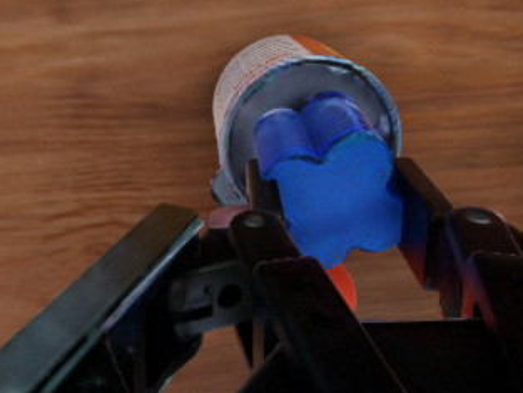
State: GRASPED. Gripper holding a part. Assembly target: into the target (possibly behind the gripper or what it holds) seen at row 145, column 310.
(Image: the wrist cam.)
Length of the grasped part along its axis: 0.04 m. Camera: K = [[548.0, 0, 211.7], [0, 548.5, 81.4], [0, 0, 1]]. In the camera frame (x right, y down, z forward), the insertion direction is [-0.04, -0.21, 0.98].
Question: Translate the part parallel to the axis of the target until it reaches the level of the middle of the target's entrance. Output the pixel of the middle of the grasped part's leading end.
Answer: (310, 144)

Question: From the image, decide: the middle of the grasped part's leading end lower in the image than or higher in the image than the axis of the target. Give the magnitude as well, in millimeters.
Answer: higher, 0.4 mm

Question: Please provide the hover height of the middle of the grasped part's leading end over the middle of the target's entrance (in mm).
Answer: 4.1 mm

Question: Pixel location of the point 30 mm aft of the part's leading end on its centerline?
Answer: (329, 188)

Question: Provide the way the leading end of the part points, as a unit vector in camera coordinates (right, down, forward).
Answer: [0.02, -0.27, 0.96]

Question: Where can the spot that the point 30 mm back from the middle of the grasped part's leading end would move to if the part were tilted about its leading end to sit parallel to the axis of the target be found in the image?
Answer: (336, 183)

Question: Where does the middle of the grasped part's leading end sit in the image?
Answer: (313, 148)

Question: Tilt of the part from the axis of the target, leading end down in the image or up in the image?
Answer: up

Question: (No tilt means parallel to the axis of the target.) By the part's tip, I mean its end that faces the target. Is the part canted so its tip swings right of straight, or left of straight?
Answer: Right

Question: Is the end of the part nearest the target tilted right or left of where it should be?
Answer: right
